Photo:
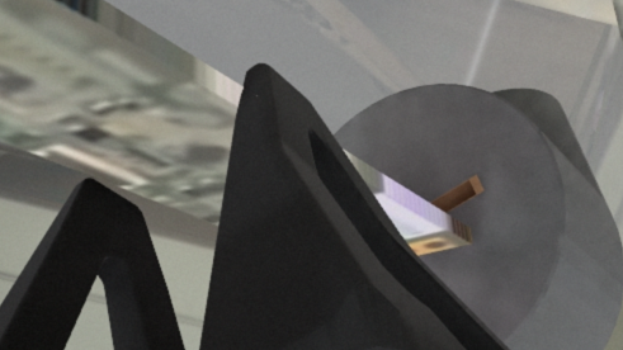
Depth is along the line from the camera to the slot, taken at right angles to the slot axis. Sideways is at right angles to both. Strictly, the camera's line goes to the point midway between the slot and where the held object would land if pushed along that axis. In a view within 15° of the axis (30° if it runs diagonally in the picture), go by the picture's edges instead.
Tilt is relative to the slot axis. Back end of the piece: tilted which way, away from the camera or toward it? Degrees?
Toward the camera, 4°

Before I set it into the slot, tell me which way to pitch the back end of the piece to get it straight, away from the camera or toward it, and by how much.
Away from the camera by 4°

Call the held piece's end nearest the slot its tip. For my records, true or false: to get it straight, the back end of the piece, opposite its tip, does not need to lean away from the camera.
False

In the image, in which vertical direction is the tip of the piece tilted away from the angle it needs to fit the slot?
Up

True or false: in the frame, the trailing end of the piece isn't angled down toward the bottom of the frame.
False

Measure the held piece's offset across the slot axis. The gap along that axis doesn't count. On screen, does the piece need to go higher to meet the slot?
Yes

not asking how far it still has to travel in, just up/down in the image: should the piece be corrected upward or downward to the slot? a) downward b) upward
b

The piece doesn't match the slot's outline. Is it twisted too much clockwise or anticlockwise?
clockwise

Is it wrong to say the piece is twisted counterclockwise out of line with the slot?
Yes

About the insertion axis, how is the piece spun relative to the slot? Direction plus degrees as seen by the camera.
CW 17°

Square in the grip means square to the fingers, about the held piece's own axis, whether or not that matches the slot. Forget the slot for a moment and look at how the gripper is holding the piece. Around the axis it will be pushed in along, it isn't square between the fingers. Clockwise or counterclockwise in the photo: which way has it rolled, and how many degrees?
clockwise, 16 degrees

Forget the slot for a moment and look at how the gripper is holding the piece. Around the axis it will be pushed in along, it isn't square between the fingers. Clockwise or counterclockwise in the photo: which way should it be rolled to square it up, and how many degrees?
counterclockwise, 16 degrees

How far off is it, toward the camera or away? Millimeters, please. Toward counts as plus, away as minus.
+3.6 mm

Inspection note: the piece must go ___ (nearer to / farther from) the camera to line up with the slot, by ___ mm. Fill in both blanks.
Farther from, 3.6 mm
